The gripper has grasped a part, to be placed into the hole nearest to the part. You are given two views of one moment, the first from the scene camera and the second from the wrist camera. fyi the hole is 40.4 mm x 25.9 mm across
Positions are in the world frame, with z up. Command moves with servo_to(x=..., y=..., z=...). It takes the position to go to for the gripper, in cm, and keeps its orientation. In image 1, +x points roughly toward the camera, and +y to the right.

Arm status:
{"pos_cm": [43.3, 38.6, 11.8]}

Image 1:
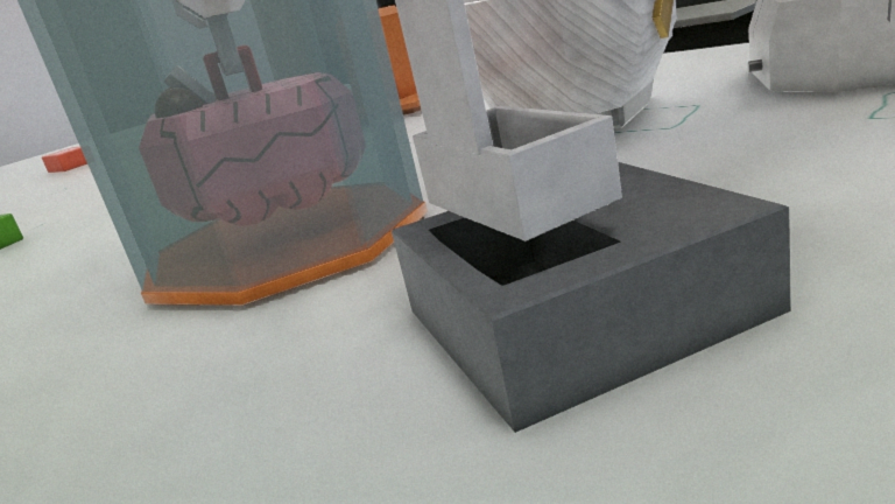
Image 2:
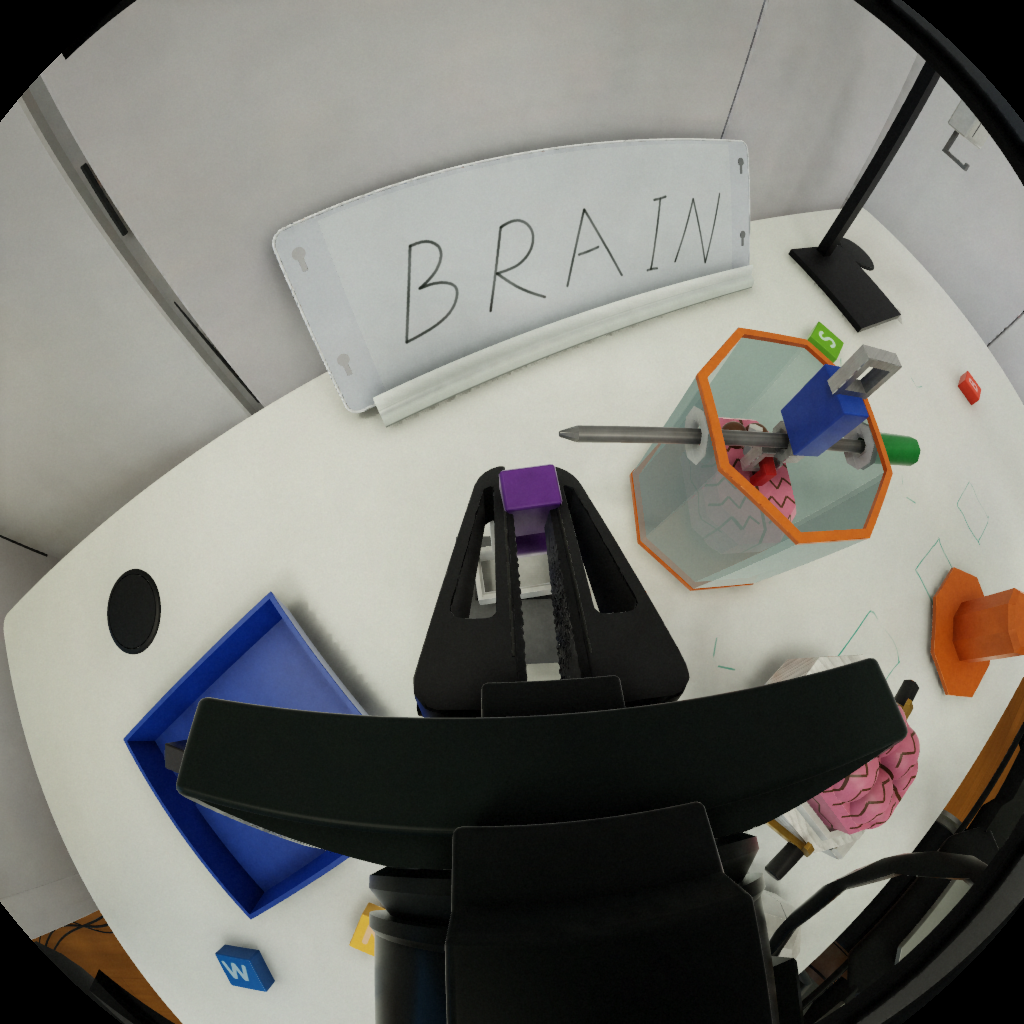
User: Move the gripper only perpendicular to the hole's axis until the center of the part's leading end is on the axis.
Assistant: servo_to(x=43.4, y=38.4, z=11.8)
